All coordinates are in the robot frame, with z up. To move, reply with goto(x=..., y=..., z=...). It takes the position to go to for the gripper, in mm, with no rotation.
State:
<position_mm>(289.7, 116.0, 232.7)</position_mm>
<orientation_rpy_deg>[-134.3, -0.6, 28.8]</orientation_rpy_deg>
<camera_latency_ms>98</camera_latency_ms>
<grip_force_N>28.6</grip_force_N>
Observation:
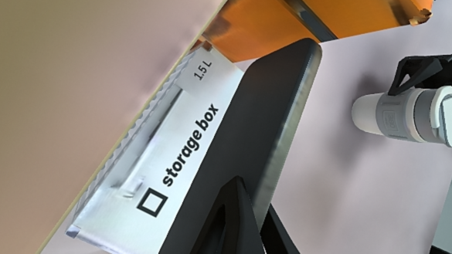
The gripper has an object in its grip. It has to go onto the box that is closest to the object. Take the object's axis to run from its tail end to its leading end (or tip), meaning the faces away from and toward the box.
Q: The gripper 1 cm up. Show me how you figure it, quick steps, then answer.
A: Now at (289.7, 116.0, 232.7)
Move by (0.0, 0.0, 10.0)
x: 289.7 + 0.0 = 289.7
y: 116.0 + 0.0 = 116.0
z: 232.7 + 10.0 = 242.7
=> goto(x=289.7, y=116.0, z=242.7)
